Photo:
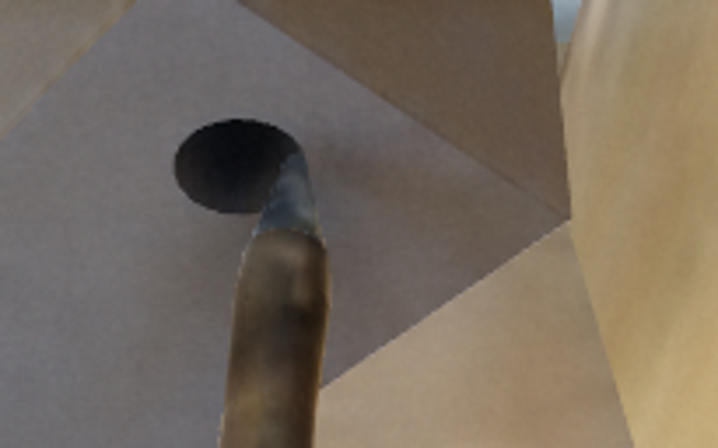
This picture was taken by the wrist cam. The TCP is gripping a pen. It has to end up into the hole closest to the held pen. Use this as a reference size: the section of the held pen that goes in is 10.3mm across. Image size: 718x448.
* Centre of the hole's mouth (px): (240, 168)
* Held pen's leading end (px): (295, 160)
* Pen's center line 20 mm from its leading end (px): (282, 308)
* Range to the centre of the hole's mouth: 20.9 cm
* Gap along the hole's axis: 2.0 mm
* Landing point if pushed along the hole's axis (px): (295, 146)
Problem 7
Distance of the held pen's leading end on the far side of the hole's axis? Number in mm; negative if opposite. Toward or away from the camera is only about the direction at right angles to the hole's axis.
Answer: -3.5
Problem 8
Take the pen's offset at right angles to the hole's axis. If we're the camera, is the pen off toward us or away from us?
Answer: toward us
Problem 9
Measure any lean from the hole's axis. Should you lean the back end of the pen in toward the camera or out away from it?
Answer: toward
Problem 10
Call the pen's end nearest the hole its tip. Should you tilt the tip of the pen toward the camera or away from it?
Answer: away
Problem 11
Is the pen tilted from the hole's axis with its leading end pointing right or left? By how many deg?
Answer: 4.3° right
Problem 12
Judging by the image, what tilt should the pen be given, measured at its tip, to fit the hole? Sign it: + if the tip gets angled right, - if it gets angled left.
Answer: -4.3°
